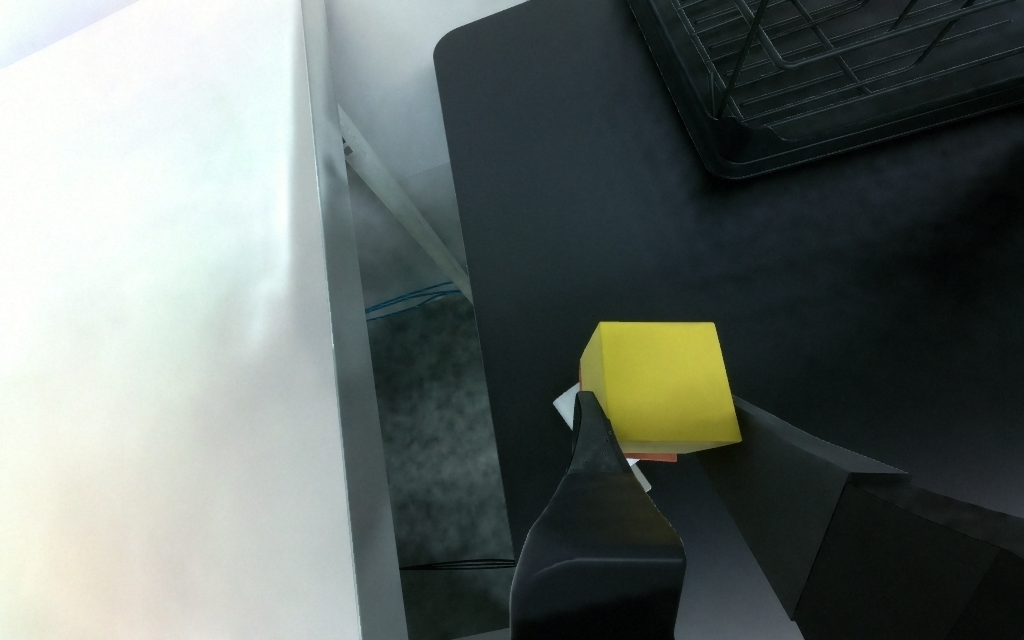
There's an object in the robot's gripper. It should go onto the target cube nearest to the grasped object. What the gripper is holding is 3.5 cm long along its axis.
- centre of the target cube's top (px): (625, 409)
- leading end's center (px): (630, 403)
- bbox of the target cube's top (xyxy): [578, 362, 678, 462]
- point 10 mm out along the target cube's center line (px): (627, 407)
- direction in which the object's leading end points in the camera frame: [0.02, 0.42, 0.91]
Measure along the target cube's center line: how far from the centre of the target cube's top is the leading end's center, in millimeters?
Hard to tell from nearly end-on: probably 0 to 13 mm. A side view would help.
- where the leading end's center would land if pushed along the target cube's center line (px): (628, 404)
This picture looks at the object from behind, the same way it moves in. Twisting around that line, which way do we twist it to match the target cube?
Clockwise.
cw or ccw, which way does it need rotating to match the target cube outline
cw
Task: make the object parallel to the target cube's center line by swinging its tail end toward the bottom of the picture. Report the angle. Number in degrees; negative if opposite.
7
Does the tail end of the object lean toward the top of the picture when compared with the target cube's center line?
yes
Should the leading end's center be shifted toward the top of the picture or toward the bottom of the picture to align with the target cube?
down
